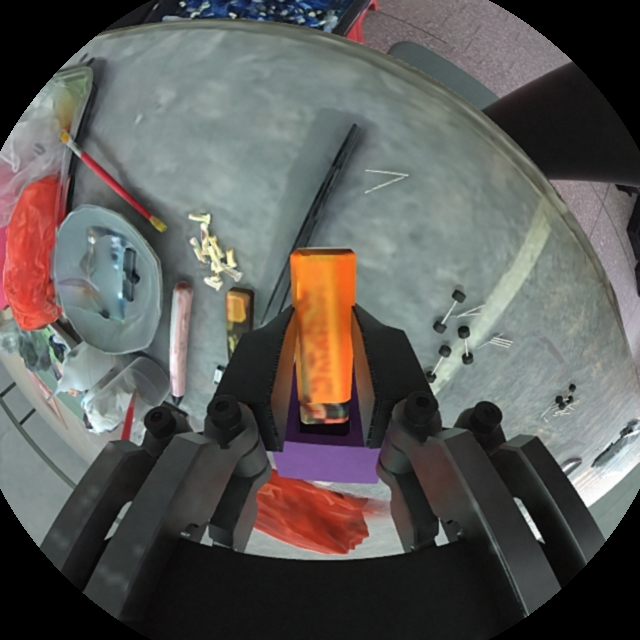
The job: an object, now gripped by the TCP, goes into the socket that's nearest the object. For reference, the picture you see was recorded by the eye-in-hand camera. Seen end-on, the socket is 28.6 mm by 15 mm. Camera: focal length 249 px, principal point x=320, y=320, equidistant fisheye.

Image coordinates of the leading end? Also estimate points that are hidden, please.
x=324, y=419

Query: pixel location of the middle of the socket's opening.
x=323, y=423

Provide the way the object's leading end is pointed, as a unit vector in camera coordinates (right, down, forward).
[0.01, 0.94, 0.35]

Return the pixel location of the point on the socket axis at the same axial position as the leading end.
x=323, y=419

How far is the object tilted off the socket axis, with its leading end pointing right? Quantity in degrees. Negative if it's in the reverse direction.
0

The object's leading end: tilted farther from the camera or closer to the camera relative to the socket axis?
Closer

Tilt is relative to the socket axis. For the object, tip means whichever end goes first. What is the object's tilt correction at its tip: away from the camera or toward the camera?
The tip needs 6° away from the camera.

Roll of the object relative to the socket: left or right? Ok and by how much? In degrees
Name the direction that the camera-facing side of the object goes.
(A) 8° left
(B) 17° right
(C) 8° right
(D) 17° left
C

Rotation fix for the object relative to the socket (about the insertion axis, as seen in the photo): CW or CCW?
CW

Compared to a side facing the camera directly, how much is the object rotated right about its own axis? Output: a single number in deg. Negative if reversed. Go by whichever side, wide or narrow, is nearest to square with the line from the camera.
2
